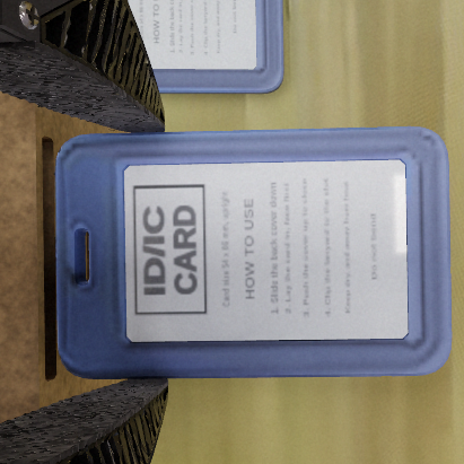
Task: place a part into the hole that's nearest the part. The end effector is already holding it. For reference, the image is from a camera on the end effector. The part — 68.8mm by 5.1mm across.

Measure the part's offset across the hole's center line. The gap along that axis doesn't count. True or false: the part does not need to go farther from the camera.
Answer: False
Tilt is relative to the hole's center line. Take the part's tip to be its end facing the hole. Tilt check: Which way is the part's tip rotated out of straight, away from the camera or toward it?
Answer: The tip is rotated 7° away from the camera.
